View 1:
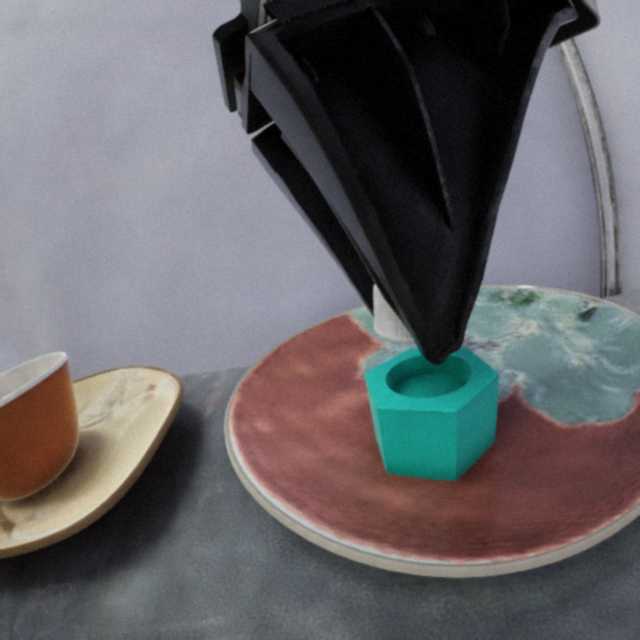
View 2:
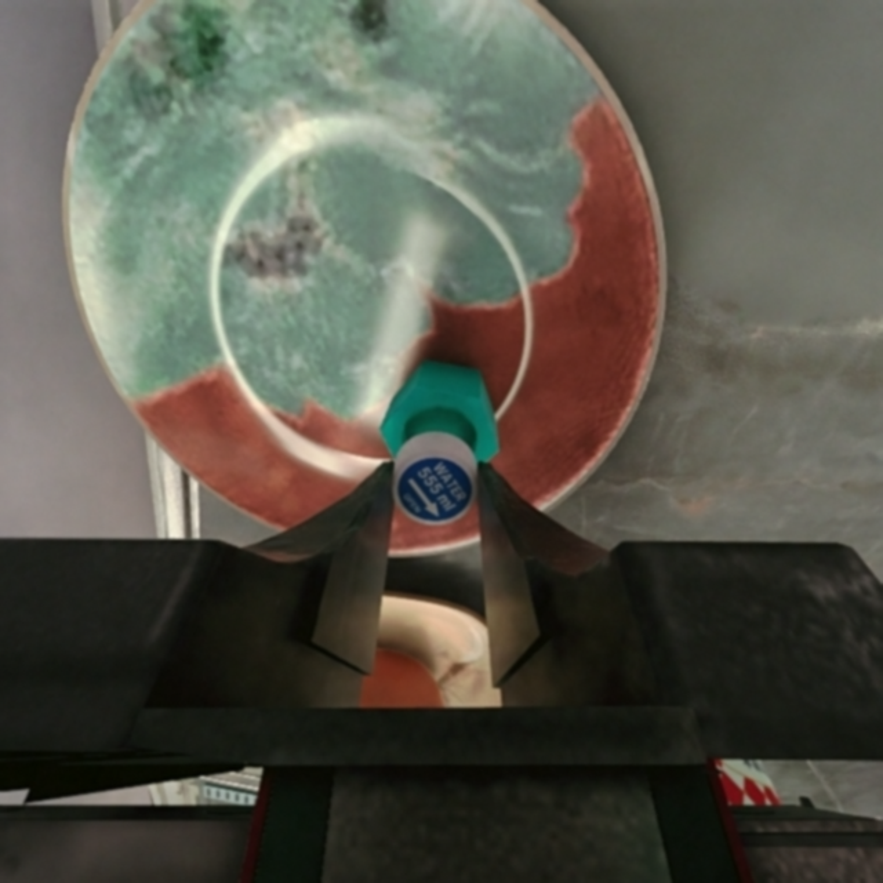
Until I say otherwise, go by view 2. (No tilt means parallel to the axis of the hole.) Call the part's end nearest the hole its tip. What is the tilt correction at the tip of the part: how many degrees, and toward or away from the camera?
7° toward the camera

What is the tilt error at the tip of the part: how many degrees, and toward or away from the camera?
7° away from the camera

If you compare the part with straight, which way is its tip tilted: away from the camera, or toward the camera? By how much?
Away from the camera, 7 degrees

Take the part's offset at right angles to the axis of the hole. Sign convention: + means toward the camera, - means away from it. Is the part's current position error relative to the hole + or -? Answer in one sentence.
The error is -.

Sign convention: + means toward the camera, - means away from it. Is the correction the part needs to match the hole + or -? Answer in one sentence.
The correction is +.

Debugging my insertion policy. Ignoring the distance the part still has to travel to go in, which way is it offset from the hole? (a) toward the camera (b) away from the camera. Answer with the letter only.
b

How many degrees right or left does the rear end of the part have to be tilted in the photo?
3° left.
